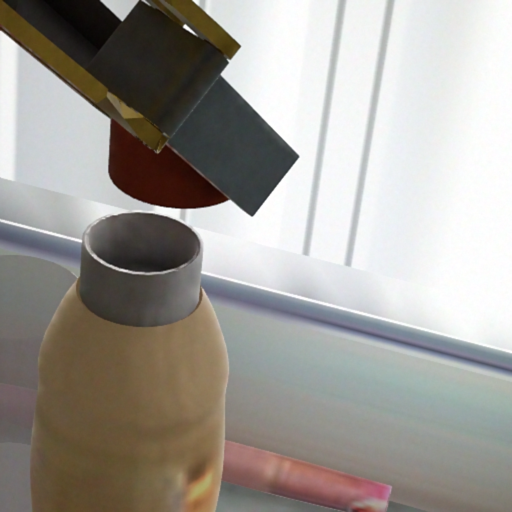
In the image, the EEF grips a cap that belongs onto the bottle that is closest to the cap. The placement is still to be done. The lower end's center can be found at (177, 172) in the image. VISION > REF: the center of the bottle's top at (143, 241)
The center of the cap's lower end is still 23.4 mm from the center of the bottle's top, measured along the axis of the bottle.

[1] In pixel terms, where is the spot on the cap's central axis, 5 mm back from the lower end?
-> (178, 157)

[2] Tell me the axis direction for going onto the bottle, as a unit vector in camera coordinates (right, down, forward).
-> [-0.10, 0.83, 0.55]

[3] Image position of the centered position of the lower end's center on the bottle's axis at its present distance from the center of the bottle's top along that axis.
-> (148, 173)

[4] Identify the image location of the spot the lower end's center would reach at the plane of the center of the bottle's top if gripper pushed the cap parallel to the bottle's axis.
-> (171, 240)

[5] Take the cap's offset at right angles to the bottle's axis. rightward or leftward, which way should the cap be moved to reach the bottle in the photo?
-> leftward

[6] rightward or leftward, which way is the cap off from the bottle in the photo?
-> rightward

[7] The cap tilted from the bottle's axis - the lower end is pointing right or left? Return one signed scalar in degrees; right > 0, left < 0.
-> 1

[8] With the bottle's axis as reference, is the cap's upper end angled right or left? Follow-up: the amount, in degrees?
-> 1° left

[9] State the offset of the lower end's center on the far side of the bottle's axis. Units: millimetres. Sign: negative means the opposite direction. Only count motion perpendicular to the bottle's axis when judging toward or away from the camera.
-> 1.8

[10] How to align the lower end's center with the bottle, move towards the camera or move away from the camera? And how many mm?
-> 1.8 mm towards
